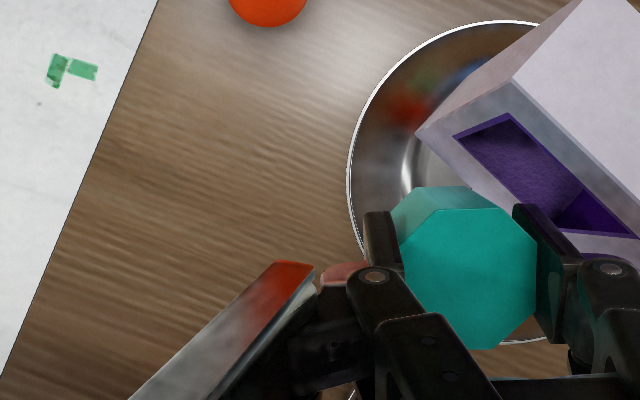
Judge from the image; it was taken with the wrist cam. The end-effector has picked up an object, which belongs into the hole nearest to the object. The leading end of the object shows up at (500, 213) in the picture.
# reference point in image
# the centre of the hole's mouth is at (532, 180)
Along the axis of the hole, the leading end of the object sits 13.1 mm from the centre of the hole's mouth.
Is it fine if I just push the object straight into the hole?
No. Tilt the object's back end 4 degrees to the right and 10 degrees nearer to the camera, pivoting on its leading end. Roll it 3 degrees anticlockwise, as seen from its back end. Then slide it straight in.

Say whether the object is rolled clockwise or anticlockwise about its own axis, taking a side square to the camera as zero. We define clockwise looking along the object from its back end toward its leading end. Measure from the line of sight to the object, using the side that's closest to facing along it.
Clockwise

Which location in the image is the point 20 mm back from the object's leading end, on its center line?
(449, 262)

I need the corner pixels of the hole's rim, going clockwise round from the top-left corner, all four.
(457, 139), (510, 118), (630, 234), (549, 227)

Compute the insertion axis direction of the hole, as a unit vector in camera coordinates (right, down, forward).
[0.68, -0.73, 0.04]

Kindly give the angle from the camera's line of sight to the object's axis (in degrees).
87

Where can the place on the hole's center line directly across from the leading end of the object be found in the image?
(501, 214)

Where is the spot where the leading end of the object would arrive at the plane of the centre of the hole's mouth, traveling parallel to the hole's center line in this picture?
(531, 179)
